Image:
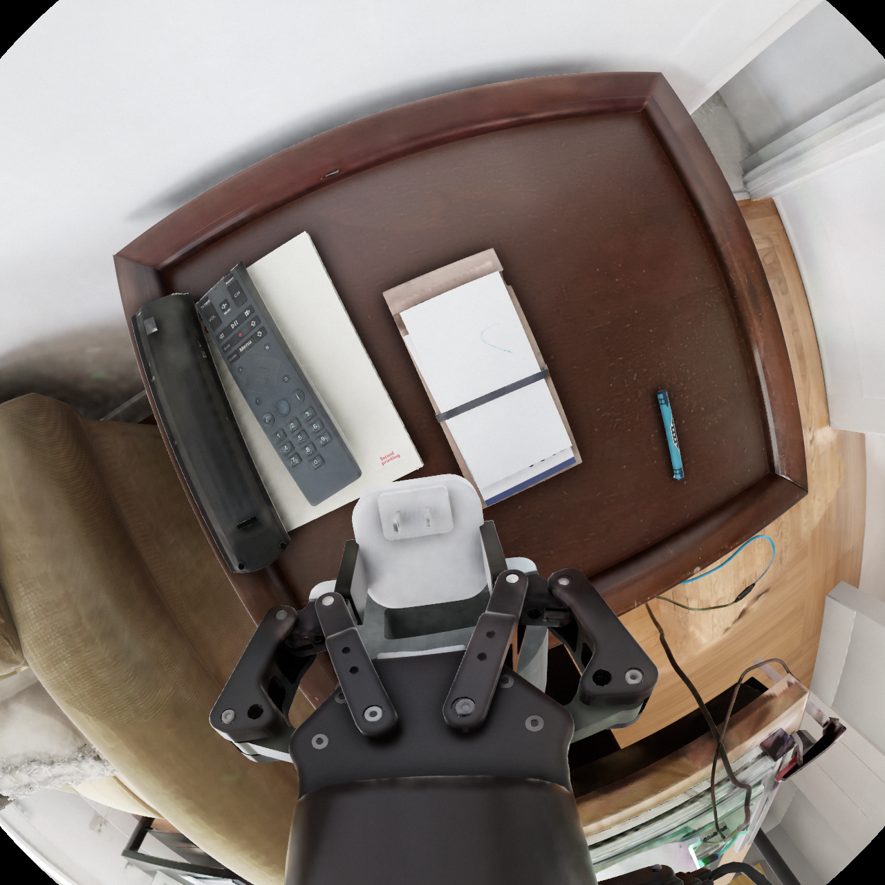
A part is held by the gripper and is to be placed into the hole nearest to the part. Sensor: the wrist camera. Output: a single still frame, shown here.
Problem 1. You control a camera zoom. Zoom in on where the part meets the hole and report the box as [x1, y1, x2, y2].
[320, 410, 580, 670]
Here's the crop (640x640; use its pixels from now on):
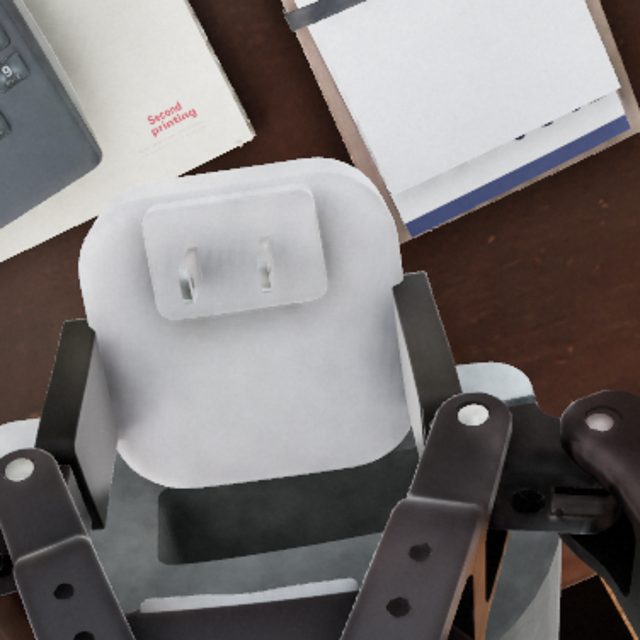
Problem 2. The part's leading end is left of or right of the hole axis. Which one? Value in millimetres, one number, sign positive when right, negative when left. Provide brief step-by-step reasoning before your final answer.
Leading end at (272, 457), hole at (302, 506)
Gap along the axis ≈ 13.0 mm
Pushed straight in, it lands at (282, 500)
Its miss has a component of 18.1 px left
Scale that way ≈ 4.76 px/mm
Offset = 18.1 / 4.76 = 3.8 mm
So: -3.8
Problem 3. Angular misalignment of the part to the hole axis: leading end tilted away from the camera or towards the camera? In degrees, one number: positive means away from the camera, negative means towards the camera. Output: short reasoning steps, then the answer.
Leading end at (272, 457)
50 mm back along its center line: (232, 227)
If it were straight, that would be at (225, 254)
The difference has a component of 32.4 px away from the camera
At about 2.73 px/mm, that's 32.4 / 2.73 = 11.9 mm
Its rear end leans asin(11.9 / 50) = 14° that way, so its leading end points towards the camera
So: -14
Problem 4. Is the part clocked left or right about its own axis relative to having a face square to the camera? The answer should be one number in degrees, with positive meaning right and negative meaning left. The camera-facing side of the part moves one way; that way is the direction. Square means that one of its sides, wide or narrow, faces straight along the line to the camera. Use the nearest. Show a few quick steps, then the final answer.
Across its leading end, its midline runs from (166, 469) to (379, 442)
Square to the camera, that would run from (165, 474) to (378, 438)
So it's rolled about 5° left
So: -5
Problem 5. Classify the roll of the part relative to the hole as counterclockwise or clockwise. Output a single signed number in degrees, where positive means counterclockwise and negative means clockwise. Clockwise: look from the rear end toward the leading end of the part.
-2
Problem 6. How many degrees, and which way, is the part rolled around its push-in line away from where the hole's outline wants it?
2° clockwise.
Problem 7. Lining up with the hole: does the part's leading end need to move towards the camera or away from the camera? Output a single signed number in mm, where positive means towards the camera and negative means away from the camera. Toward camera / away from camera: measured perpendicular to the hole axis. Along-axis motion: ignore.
3.0
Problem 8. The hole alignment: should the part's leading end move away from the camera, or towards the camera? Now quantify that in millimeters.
towards, 3.0 mm
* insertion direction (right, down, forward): [0.15, 0.92, 0.37]
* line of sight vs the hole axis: 44 degrees
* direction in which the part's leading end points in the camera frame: [0.14, 0.98, 0.13]
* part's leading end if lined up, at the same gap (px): (293, 463)
